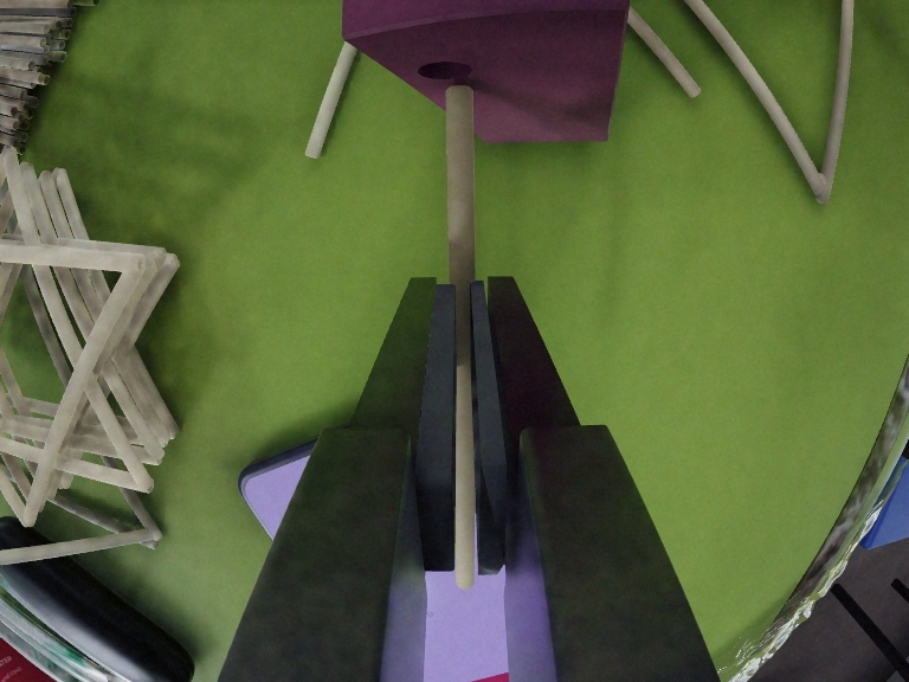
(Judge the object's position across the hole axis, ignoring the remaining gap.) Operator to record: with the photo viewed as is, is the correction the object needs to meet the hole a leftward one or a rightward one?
Leftward
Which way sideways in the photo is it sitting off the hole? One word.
right
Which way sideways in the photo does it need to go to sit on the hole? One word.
left
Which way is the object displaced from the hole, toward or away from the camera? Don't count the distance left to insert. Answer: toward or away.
away
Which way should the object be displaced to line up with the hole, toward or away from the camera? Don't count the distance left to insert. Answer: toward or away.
toward
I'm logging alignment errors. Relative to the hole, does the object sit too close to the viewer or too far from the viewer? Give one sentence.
It sits too far from the viewer.
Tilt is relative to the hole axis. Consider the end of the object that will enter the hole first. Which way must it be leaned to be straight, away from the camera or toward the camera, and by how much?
Away from the camera, 5°
